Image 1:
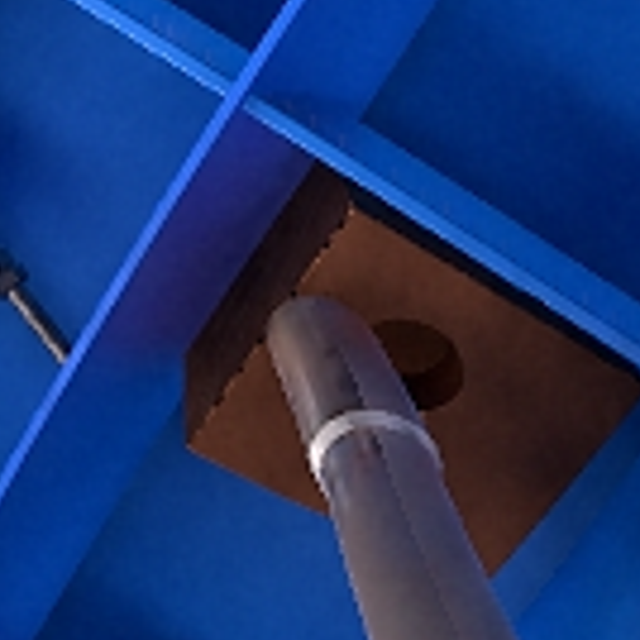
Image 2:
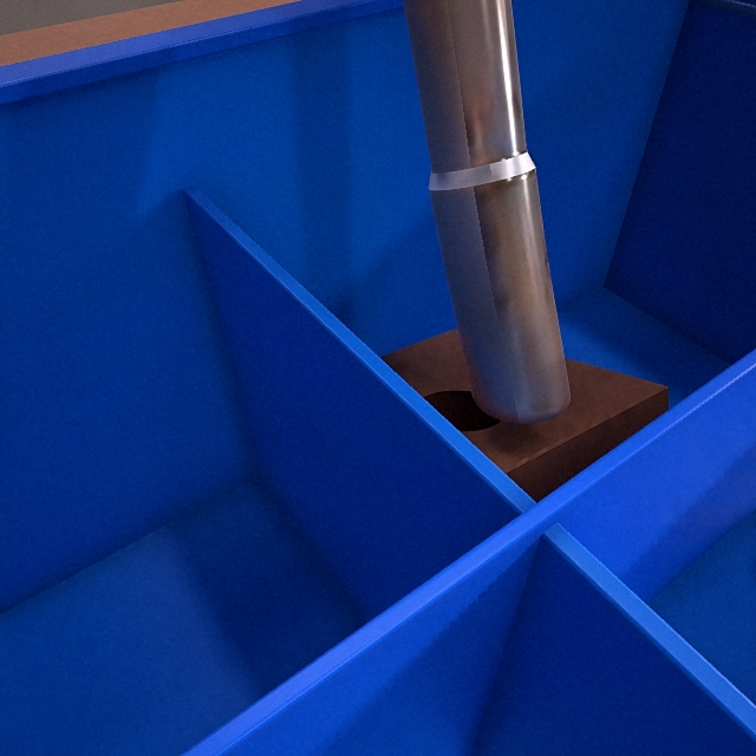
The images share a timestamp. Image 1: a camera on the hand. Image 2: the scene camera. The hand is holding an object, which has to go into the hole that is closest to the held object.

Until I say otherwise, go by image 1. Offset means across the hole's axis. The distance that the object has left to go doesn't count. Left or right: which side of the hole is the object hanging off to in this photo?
left
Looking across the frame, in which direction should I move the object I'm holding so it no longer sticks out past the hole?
To the right.
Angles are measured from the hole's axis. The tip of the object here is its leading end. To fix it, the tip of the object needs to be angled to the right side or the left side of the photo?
It needs to be angled to the right side.
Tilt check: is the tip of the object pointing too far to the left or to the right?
left
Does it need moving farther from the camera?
Yes.
